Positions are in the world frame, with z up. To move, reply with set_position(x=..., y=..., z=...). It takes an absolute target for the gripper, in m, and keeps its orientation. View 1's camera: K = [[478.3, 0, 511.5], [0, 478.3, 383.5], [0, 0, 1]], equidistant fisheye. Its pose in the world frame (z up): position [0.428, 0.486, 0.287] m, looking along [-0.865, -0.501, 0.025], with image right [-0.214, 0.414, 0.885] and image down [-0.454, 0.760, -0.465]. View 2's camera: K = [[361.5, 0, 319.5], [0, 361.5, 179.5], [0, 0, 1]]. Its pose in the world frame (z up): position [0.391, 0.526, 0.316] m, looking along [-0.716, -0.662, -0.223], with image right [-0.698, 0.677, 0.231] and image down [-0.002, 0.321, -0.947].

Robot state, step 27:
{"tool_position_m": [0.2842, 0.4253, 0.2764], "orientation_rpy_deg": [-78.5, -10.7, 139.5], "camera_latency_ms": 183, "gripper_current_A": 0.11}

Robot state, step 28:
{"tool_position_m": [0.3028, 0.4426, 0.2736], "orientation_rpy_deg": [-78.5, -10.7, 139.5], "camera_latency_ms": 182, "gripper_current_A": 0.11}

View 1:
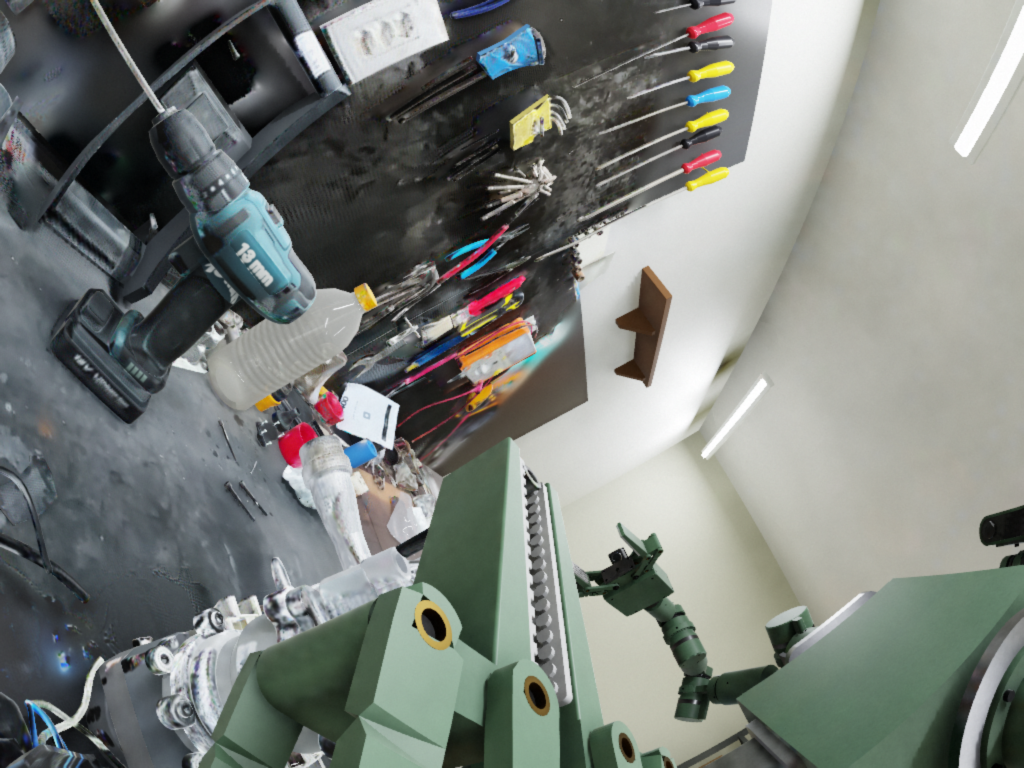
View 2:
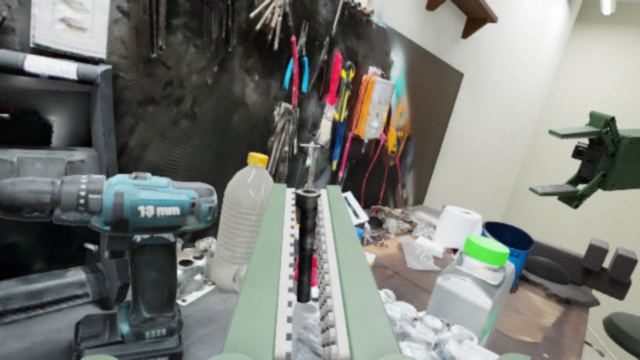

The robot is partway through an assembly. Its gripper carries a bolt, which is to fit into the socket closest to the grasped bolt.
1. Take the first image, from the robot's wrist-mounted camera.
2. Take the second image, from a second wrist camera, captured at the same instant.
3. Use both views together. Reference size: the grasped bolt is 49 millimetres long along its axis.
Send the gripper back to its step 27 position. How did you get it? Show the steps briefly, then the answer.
Now at [0.3028, 0.4426, 0.2736]
Move by [-0.0186, -0.0173, 0.0028]
x: 0.3028 - 0.0186 = 0.2842
y: 0.4426 - 0.0173 = 0.4253
z: 0.2736 + 0.0028 = 0.2764
So: set_position(x=0.2842, y=0.4253, z=0.2764)
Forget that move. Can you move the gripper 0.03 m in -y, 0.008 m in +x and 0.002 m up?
set_position(x=0.3108, y=0.4126, z=0.2756)
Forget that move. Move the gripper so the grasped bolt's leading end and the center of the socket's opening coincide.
set_position(x=0.3022, y=0.4457, z=0.2725)
